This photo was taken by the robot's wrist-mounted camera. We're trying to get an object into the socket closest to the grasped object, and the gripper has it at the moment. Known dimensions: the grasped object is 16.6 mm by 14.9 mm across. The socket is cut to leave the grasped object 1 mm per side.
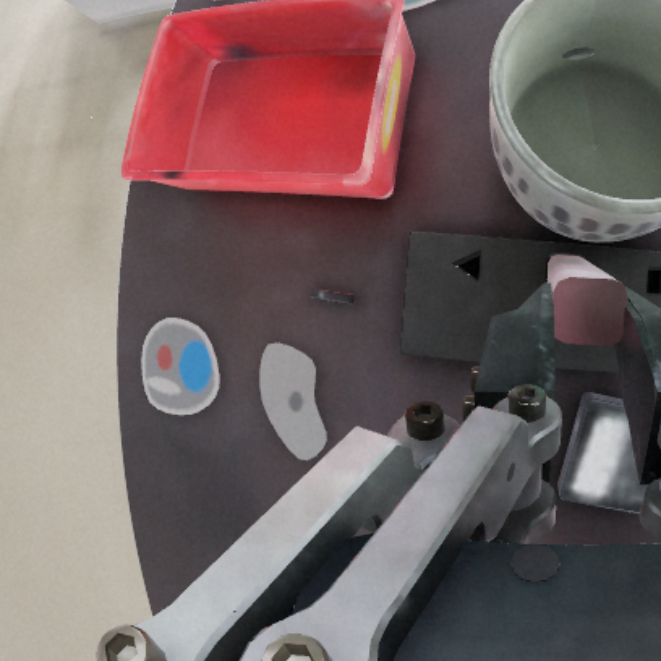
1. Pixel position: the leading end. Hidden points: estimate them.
x=566, y=272

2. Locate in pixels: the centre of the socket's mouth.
x=566, y=272

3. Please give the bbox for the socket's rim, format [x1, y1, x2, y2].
[545, 252, 587, 291]

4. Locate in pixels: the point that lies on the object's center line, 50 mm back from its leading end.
x=573, y=283

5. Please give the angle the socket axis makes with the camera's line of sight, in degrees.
6 deg

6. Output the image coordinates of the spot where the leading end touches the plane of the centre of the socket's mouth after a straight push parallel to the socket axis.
x=566, y=272

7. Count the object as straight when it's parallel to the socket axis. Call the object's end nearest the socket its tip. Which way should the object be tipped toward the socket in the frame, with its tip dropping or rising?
dropping

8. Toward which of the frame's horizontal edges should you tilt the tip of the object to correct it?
Toward the bottom edge

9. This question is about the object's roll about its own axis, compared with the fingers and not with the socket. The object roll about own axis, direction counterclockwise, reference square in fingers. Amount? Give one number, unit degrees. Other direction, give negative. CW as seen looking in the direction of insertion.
-1

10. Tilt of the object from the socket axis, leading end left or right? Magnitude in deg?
Right, 2 deg

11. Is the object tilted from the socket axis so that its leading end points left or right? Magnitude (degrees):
Right, 2 deg

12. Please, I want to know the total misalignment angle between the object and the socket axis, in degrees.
7 deg
